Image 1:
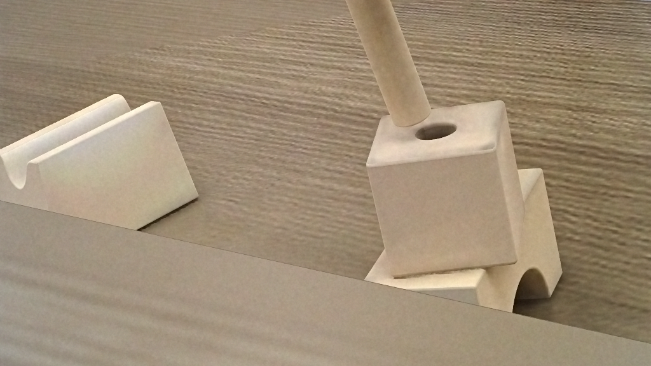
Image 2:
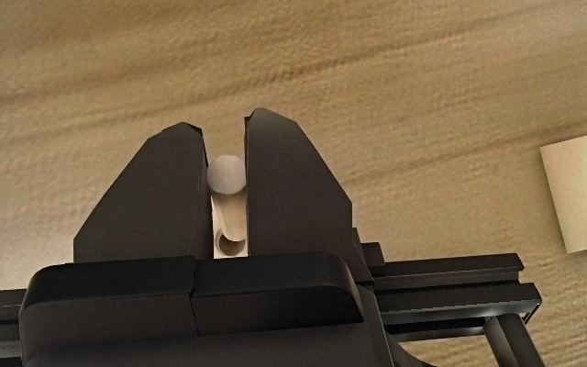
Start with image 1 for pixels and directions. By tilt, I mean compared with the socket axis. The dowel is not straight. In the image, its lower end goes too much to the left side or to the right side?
right
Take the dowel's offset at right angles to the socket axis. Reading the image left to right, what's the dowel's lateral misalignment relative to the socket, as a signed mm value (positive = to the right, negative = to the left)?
-4.6 mm
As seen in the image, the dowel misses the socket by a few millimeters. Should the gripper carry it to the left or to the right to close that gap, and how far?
To the right, 4.6 mm
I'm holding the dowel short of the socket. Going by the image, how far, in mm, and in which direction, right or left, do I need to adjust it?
4.6 mm, right
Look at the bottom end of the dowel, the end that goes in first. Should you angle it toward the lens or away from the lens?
toward
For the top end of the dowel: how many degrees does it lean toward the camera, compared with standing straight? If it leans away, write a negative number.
+6°
